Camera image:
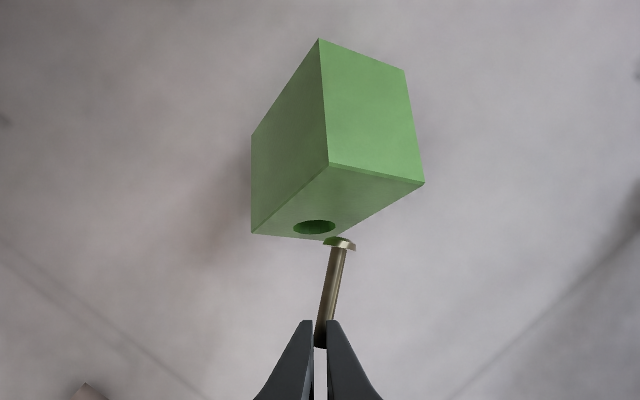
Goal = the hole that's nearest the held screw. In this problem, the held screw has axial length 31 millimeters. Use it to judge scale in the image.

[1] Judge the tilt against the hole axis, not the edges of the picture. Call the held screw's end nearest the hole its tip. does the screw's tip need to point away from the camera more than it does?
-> yes
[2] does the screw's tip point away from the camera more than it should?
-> no
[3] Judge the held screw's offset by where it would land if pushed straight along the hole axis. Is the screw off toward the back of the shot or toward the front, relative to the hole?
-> Toward the front
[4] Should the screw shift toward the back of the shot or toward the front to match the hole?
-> Toward the back
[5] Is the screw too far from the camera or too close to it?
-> Too close to the camera, by 2.6 mm.
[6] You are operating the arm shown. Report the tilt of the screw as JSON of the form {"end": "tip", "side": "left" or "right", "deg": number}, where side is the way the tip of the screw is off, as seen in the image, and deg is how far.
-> {"end": "tip", "side": "right", "deg": 16}
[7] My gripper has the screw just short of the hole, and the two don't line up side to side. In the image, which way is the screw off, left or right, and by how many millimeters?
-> Right, 7.8 mm
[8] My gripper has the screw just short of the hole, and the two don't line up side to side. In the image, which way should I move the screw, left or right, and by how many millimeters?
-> Left, 7.8 mm
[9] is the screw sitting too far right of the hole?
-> yes
